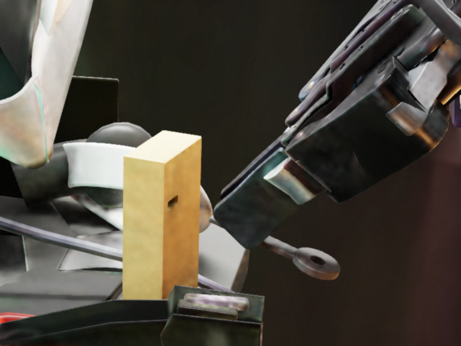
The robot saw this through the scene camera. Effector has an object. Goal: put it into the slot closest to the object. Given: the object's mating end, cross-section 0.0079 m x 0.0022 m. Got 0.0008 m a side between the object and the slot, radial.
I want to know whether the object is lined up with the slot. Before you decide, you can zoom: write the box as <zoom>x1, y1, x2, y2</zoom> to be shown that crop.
<zoom>140, 130, 300, 290</zoom>
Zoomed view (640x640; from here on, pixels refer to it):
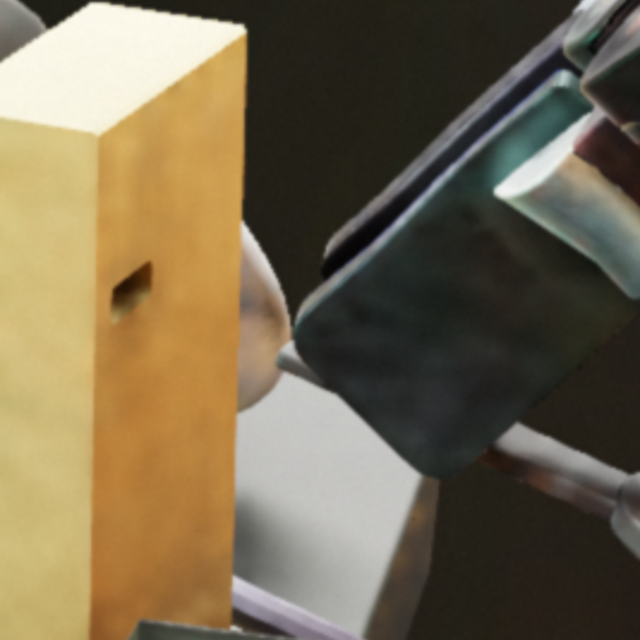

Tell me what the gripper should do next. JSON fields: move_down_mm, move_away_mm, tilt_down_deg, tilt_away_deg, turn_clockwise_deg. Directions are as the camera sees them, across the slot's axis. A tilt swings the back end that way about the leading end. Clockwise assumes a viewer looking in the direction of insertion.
{"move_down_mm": -2.3, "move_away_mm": -3.1, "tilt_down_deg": -15, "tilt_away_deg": -8, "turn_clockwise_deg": -2}
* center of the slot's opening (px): [131, 292]
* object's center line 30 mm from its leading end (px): [573, 477]
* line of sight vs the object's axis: 78 degrees
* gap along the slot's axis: 16 mm
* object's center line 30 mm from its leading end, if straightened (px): [587, 397]
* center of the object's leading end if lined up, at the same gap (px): [282, 318]
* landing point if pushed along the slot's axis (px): [139, 318]
